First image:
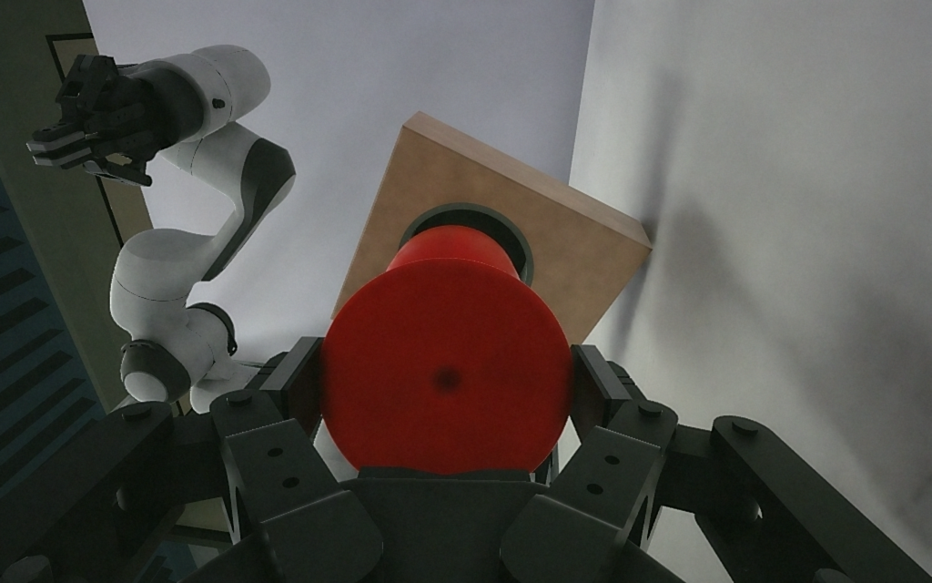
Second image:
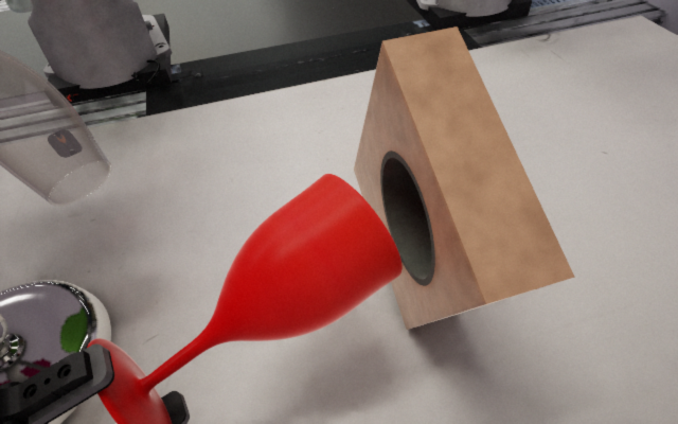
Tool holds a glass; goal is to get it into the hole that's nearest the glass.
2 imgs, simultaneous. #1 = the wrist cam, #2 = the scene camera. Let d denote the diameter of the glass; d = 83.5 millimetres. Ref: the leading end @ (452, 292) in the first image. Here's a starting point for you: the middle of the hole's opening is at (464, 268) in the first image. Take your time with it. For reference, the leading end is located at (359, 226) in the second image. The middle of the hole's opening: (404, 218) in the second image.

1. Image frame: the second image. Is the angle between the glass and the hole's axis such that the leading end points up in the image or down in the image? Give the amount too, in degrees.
up, 21.0°
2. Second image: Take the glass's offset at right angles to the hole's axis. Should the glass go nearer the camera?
No
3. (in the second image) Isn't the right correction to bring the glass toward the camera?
No
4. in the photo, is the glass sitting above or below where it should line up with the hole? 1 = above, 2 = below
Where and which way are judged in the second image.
1
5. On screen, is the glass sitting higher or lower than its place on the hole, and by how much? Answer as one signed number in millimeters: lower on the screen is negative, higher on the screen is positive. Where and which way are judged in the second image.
+3 mm
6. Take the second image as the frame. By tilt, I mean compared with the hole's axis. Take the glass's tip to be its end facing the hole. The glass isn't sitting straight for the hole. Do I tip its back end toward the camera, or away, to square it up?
Away
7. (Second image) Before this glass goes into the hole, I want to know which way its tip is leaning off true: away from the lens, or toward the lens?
Away from the lens
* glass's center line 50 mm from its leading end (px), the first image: (451, 307)
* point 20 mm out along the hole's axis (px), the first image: (460, 282)
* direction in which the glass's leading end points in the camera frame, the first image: [-0.02, -0.16, 0.99]
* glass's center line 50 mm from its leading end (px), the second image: (299, 270)
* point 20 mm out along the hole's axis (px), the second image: (376, 225)
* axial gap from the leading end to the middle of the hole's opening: 32 mm
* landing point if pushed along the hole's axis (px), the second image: (404, 214)
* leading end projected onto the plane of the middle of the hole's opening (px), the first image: (459, 268)
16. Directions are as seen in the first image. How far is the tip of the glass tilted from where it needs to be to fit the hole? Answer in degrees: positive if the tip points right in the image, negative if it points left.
-2.4°
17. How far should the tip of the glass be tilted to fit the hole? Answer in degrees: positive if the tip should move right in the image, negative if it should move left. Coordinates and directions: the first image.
+2.4°
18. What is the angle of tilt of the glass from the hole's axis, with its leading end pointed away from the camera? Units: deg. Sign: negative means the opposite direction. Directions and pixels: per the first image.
22.1
